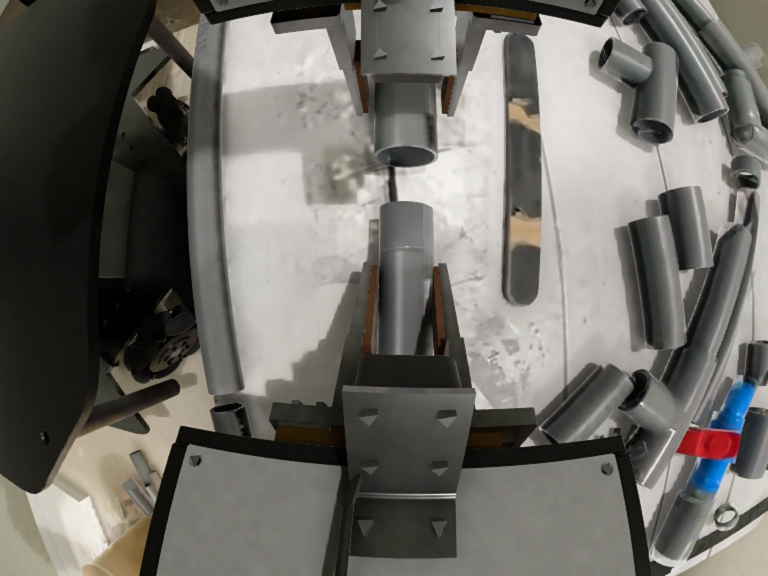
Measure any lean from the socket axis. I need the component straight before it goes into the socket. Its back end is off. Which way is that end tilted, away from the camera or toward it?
Toward the camera.
